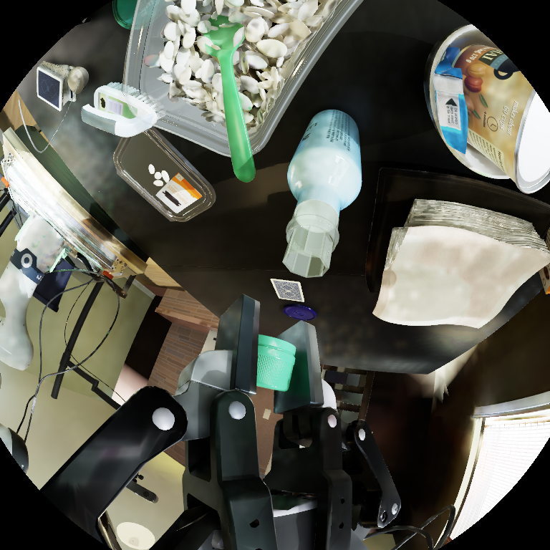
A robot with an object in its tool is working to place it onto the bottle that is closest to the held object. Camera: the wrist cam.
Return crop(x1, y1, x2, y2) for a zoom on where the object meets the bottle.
crop(170, 230, 400, 460)
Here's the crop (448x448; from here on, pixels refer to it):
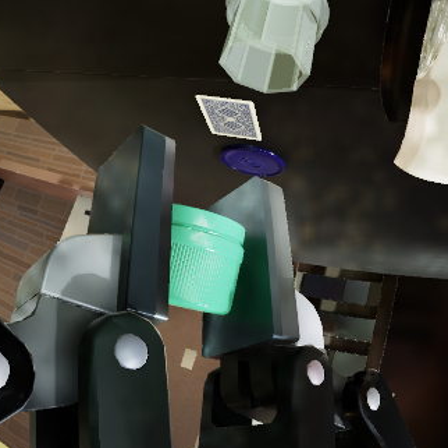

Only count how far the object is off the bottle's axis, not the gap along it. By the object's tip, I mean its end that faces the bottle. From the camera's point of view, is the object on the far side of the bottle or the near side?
The far side

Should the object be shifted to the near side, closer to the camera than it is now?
Yes

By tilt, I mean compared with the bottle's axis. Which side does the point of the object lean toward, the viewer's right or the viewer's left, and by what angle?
The viewer's left, 4°
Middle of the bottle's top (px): (263, 68)
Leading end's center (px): (187, 219)
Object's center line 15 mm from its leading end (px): (171, 287)
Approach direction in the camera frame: [0.27, -0.83, 0.49]
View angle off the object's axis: 78 degrees
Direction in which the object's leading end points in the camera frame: [0.20, -0.84, 0.50]
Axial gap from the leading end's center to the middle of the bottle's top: 35 mm
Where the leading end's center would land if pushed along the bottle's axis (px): (227, 84)
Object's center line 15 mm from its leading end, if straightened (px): (167, 286)
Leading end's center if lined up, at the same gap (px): (225, 218)
